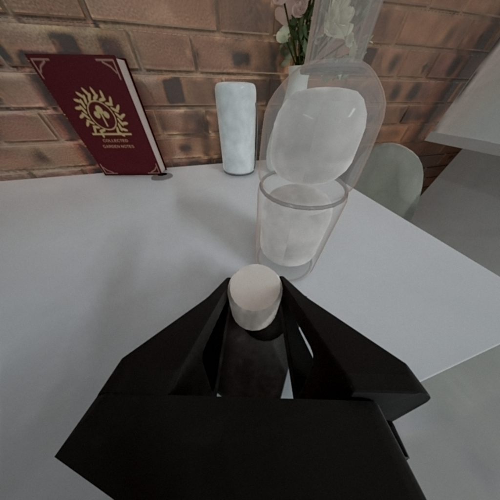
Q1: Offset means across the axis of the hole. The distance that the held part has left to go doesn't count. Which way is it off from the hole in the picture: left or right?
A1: Left
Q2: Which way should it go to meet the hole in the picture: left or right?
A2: Right
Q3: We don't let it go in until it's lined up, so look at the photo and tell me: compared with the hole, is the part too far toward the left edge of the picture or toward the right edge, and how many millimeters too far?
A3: Toward the left edge, 9.0 mm
